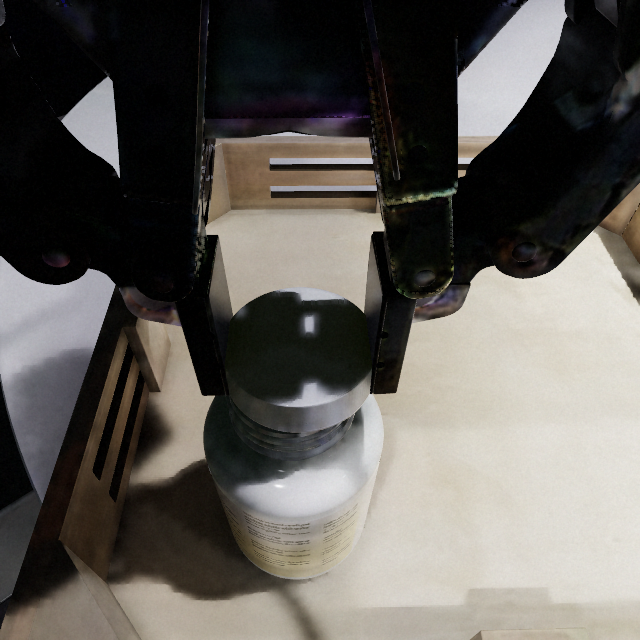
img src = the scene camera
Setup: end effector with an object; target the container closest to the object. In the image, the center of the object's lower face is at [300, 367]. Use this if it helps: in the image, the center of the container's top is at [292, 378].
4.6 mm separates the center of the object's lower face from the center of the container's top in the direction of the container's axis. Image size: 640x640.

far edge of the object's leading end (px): [297, 313]
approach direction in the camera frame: [-0.01, 0.66, 0.75]
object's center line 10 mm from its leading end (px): [299, 343]
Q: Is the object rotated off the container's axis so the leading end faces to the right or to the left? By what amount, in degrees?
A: right, 0.3°
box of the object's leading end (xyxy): [225, 313, 374, 433]
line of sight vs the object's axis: 37.2°
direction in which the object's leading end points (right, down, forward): [-0.01, 0.67, 0.74]
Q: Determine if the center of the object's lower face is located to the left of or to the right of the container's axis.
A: right
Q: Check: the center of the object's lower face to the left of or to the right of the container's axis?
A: right
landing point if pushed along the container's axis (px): [300, 377]
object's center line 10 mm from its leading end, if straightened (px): [299, 344]
